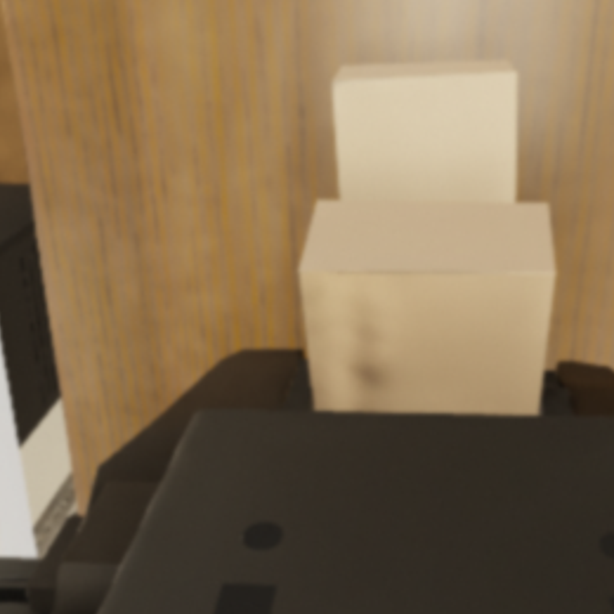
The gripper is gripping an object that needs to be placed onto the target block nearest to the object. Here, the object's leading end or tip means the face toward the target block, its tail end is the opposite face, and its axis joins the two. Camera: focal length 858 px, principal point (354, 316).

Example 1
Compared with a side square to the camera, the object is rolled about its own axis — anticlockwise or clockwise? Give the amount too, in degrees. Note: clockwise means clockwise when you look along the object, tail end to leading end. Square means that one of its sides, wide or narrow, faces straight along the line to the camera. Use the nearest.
0 deg
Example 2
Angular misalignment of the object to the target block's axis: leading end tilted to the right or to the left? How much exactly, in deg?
0 deg
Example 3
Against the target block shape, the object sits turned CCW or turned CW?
CW
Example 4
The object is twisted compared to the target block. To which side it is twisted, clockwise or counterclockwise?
Clockwise
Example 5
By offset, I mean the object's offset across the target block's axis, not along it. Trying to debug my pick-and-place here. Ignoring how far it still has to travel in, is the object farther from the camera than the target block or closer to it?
Farther
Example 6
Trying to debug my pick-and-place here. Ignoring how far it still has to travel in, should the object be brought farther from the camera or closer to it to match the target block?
Closer
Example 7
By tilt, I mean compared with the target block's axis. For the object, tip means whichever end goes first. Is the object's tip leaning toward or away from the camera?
It's leaning toward the camera.
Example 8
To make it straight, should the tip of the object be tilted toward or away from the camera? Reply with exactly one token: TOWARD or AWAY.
AWAY
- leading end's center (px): (425, 382)
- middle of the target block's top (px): (428, 255)
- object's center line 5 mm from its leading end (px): (424, 407)
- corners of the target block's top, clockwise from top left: (329, 78), (520, 69), (514, 409), (351, 411)
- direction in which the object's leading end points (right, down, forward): [0.07, -0.63, 0.77]
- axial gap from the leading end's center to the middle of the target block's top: 32.2 mm
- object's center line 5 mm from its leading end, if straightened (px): (425, 399)
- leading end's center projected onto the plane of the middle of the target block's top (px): (425, 297)
